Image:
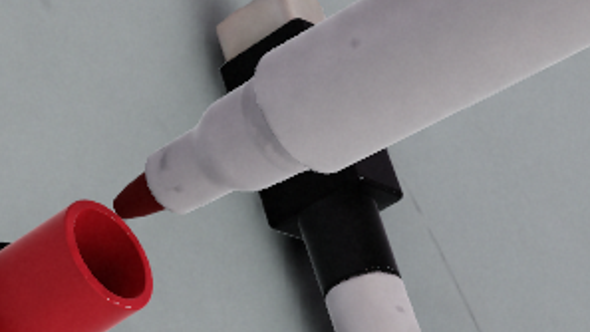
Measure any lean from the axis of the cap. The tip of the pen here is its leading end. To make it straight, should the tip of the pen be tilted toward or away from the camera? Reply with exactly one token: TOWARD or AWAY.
TOWARD
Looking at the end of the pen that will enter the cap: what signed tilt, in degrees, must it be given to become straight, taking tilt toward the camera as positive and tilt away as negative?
8°
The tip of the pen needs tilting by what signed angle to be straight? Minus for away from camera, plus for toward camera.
+8°
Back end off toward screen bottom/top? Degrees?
Toward screen bottom, 4°
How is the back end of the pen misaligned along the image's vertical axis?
Tilted down
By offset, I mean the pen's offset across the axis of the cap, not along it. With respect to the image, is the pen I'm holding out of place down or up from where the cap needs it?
up
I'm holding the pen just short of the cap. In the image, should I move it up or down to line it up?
down
